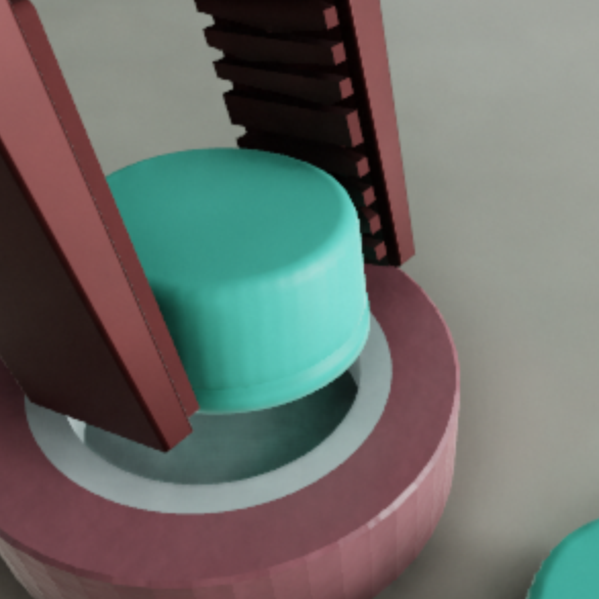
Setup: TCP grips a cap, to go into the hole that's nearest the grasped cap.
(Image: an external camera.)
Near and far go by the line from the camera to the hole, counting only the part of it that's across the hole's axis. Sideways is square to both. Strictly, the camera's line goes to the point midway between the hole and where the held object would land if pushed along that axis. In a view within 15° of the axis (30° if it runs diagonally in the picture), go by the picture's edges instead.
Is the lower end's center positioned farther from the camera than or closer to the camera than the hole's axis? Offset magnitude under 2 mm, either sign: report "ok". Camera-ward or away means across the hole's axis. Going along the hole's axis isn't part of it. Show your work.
Lower end at (238, 325), hole at (218, 369)
Gap along the axis ≈ 4.5 mm
Pushed straight in, it lands at (242, 348)
Its miss has a component of 16.8 px farther from the camera
Scale that way ≈ 5.64 px/mm
Offset = 16.8 / 5.64 = 3.0 mm
Answer: Farther
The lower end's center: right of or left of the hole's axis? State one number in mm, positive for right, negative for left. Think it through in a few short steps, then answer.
Lower end at (238, 325), hole at (218, 369)
Gap along the axis ≈ 4.5 mm
Pushed straight in, it lands at (242, 348)
Its miss has a component of 28.7 px right
Scale that way ≈ 8.12 px/mm
Offset = 28.7 / 8.12 = 3.5 mm
Answer: 3.5
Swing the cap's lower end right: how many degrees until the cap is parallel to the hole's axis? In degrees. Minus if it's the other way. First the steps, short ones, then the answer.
Lower end at (238, 325)
10 mm back along its center line: (225, 260)
If it were straight, that would be at (226, 267)
The difference has a component of 0.1 px left
At about 8.79 px/mm, that's 0.1 / 8.79 = 0.0 mm
Its tail end leans asin(0.0 / 10) = 0° that way
Answer: 0
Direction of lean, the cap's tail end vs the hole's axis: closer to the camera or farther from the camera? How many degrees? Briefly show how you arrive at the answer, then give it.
Lower end at (238, 325)
10 mm back along its center line: (225, 260)
If it were straight, that would be at (226, 267)
The difference has a component of 7.9 px farther from the camera
At about 5.68 px/mm, that's 7.9 / 5.68 = 1.4 mm
Its tail end leans asin(1.4 / 10) = 8° that way, so its lower end points closer to the camera
Answer: Farther, 8°
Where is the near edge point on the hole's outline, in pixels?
(240, 480)
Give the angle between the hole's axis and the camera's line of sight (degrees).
42°
